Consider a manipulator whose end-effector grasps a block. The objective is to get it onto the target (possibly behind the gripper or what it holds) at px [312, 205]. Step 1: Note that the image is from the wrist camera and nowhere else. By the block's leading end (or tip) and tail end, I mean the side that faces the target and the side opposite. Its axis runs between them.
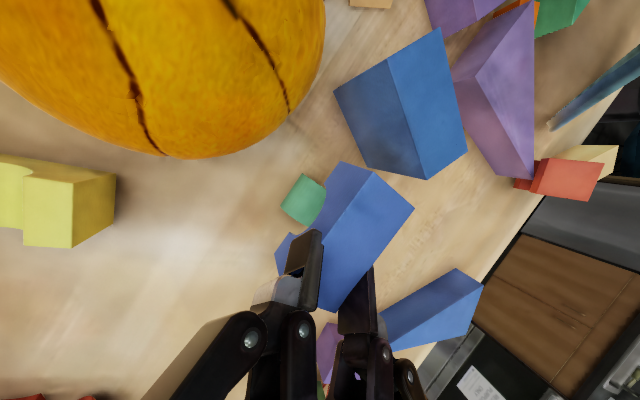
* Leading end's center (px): [326, 220]
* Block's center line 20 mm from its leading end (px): [338, 233]
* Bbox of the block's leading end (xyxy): [273, 159, 376, 272]
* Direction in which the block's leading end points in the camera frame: [-0.33, -0.31, 0.89]
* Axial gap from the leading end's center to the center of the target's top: 34.4 mm
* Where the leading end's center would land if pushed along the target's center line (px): [312, 206]
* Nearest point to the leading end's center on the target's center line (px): [326, 220]
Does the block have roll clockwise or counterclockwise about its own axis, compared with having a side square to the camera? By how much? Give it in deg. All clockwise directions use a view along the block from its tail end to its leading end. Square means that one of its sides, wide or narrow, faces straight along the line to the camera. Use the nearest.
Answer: 15 degrees counterclockwise
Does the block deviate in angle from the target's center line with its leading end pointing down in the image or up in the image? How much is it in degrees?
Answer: 3 degrees up
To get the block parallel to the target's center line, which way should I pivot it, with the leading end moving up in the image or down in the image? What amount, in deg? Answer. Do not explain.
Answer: 3 degrees down
